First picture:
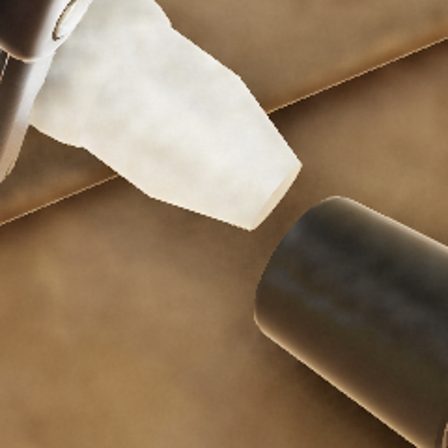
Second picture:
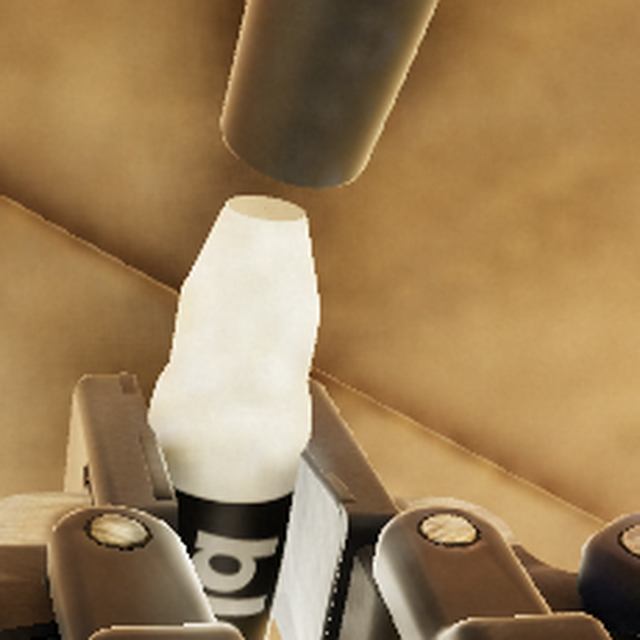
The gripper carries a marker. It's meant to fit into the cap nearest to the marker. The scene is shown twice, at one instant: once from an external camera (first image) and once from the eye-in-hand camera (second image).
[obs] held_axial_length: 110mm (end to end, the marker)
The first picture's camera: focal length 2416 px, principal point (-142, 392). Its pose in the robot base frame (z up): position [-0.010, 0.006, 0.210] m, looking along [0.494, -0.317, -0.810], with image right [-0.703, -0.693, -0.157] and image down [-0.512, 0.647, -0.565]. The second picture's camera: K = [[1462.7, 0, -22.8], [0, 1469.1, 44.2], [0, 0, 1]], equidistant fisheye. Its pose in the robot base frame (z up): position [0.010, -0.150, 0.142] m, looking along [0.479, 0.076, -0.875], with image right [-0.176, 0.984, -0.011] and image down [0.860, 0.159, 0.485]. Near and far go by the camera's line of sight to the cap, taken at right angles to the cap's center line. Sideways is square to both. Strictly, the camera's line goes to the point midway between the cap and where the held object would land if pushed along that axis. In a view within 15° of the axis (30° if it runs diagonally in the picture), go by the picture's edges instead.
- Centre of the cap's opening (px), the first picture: (304, 264)
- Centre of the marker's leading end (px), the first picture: (276, 197)
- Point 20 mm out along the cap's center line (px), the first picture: (147, 169)
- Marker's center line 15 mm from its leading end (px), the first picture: (153, 107)
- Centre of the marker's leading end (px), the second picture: (266, 208)
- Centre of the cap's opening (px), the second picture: (292, 144)
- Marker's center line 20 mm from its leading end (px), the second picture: (235, 390)
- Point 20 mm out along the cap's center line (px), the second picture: (239, 297)
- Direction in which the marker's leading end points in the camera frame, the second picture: [0.10, -0.97, -0.20]
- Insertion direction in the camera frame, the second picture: [0.18, -0.86, -0.48]
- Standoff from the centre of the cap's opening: 5 mm
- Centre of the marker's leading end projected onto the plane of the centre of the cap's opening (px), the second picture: (280, 166)
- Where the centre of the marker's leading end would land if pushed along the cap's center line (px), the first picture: (317, 222)
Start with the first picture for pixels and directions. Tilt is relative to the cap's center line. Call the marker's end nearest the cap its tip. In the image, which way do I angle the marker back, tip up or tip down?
Tip up
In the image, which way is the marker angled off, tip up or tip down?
Tip down
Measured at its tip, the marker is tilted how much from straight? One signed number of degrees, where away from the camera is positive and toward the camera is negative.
+17°
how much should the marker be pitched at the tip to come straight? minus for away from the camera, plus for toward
+17°
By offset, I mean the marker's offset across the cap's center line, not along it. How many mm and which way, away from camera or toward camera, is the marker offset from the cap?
3 mm toward the camera.
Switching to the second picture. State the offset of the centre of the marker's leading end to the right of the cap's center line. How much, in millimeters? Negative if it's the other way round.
0
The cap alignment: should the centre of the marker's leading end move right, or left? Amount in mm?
0 mm
